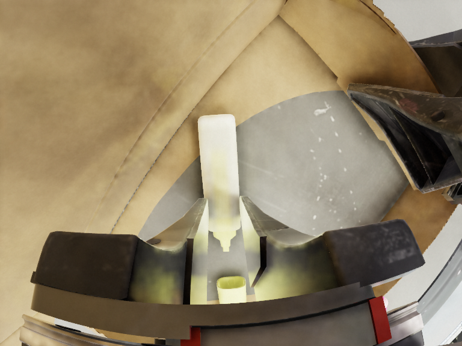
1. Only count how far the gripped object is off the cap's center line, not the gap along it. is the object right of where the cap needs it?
no

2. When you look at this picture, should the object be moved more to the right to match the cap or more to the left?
right

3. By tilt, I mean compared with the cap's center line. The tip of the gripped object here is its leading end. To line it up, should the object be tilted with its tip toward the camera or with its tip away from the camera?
Tilt it 3° with its tip toward the camera.

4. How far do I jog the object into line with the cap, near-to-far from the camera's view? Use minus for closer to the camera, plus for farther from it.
-2.9 mm
